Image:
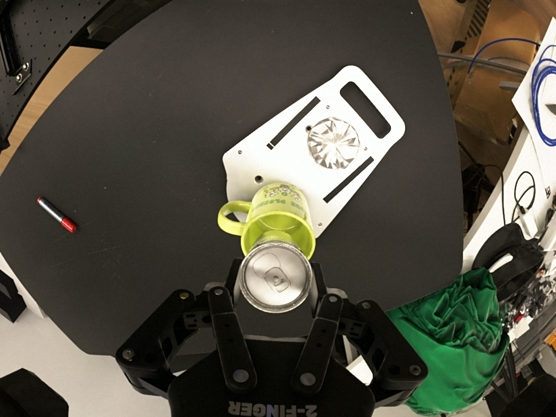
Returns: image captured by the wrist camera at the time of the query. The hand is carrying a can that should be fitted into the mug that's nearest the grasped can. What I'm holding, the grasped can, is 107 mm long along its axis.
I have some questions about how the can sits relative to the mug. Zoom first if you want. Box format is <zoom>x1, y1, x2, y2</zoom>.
<zoom>130, 120, 370, 360</zoom>
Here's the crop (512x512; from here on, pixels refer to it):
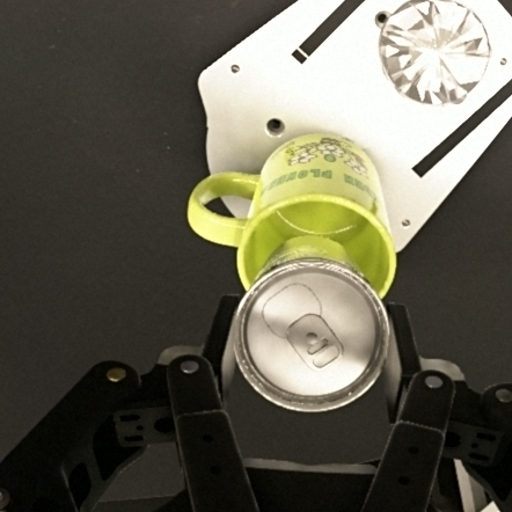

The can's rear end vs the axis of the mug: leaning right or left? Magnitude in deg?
Right, 1 degree

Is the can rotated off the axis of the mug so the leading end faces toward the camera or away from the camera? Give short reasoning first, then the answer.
If it were straight, the can would be seen about 36° from end-on
It's seen about 10° from end-on
Its rear end leans 36 - 10 = 26° toward the camera, so its leading end points away from the camera
=> Away

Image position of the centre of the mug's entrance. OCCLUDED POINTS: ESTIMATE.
(316, 267)

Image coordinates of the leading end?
(310, 282)

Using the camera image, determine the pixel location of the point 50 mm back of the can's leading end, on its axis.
(310, 302)

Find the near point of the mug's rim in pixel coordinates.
(319, 201)

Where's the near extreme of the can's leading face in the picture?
(312, 234)

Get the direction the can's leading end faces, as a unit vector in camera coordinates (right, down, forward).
[-0.01, 0.00, 1.00]

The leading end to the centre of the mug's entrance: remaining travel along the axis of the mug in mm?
14.4 mm

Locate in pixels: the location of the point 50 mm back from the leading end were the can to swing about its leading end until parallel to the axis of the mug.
(306, 349)

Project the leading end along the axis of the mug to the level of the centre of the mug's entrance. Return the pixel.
(311, 267)
